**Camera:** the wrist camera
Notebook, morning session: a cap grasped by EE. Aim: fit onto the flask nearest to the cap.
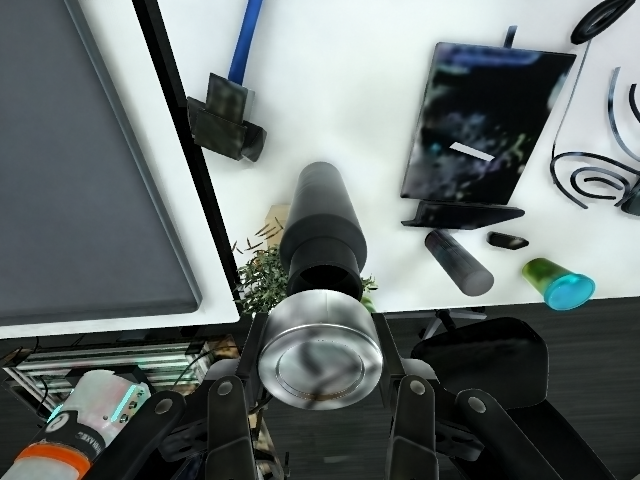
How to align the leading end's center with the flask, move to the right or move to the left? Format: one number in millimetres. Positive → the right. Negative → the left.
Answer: +3.3
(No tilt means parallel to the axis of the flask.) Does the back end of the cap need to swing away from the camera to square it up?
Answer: Yes
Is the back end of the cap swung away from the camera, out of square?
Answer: No
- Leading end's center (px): (319, 333)
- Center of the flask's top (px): (324, 293)
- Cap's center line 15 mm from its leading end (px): (320, 357)
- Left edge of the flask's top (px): (286, 293)
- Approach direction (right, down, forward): [-0.01, -0.47, 0.88]
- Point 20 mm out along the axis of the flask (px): (325, 316)
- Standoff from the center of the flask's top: 31.2 mm
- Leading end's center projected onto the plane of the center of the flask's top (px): (319, 293)
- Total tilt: 3 deg
